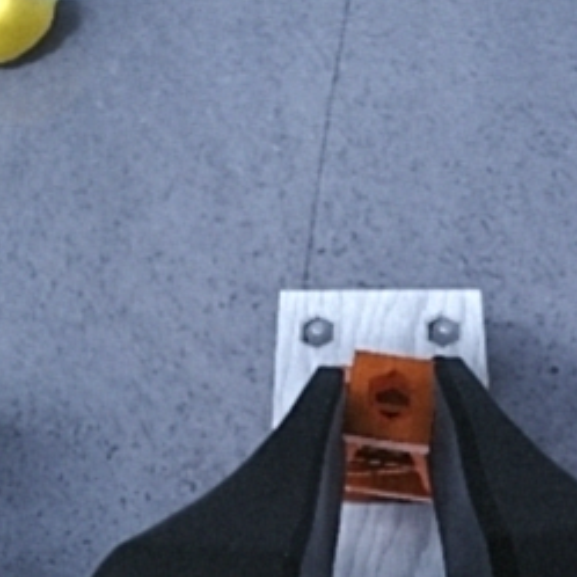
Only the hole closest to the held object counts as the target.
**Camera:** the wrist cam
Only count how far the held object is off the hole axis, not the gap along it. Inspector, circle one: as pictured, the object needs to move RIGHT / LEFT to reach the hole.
Left

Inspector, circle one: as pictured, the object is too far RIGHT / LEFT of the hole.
Right

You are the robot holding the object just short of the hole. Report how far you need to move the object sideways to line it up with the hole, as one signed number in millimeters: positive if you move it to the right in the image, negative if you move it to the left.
-2.0 mm

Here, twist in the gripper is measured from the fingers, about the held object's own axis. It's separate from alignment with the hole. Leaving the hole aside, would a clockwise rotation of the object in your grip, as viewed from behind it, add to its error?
Yes

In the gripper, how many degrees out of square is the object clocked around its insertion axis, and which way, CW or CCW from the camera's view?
9° CW

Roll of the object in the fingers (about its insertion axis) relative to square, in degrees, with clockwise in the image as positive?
9°

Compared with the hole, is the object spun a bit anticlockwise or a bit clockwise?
clockwise

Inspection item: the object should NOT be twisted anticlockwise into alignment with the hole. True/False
False

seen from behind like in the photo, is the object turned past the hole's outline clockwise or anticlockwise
clockwise
